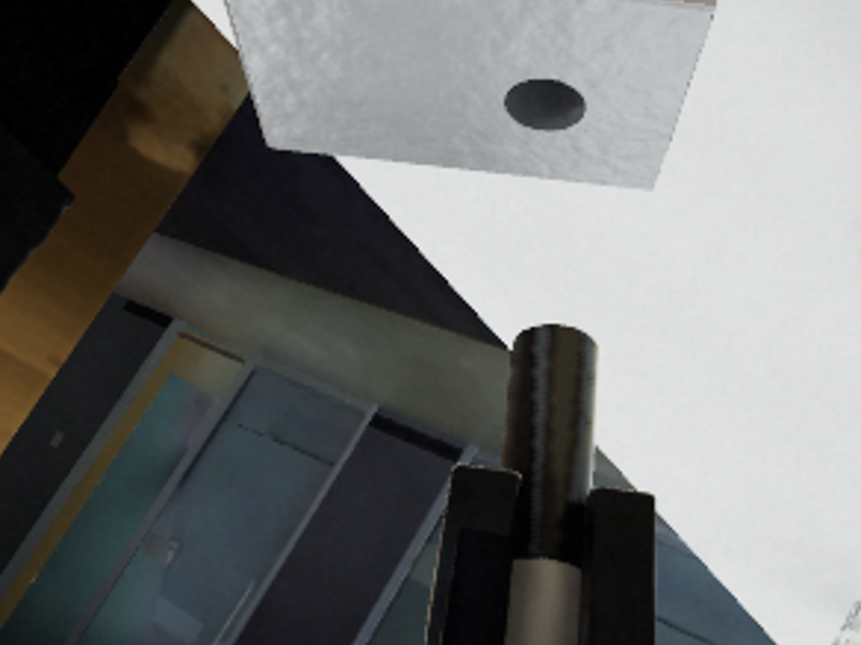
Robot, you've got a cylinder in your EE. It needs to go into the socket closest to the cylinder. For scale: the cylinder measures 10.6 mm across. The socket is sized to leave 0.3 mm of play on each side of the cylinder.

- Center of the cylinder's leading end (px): (555,346)
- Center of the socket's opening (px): (545,105)
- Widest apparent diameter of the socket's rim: 82 px
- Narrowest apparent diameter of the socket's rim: 52 px
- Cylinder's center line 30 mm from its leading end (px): (538,580)
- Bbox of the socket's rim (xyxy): [504, 78, 586, 131]
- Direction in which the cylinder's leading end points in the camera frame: [0.05, -0.89, 0.45]
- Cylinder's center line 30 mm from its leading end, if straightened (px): (539,590)
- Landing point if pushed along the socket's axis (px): (572,90)
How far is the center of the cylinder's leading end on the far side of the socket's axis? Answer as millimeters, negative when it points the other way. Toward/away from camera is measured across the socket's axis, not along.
-3.7
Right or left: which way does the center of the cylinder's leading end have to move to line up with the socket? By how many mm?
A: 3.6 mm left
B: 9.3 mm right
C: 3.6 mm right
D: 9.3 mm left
A
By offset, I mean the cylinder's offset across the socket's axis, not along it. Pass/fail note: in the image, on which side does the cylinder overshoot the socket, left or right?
Right
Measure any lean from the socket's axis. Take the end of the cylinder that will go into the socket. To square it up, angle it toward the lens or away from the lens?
Toward the lens
